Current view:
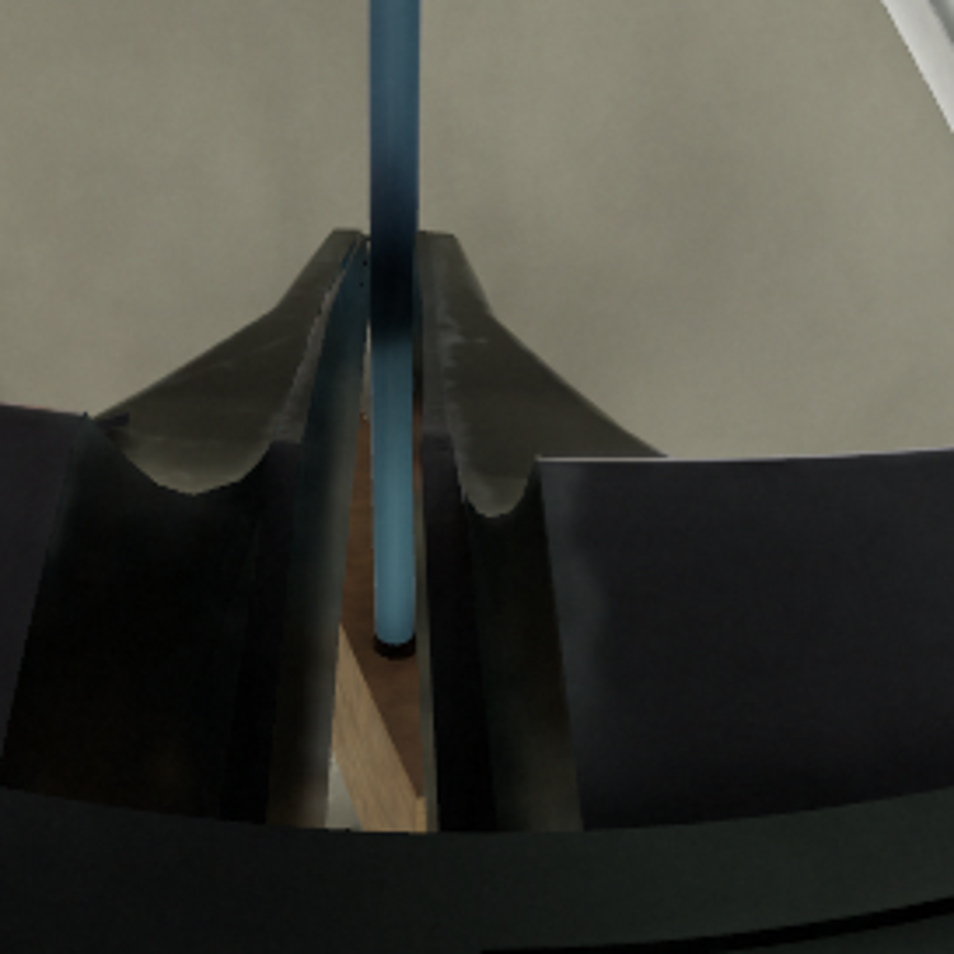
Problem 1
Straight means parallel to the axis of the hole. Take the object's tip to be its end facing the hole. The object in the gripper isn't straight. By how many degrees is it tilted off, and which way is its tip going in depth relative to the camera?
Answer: 11°, tip away from the camera

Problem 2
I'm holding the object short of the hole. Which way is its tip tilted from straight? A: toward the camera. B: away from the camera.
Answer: B
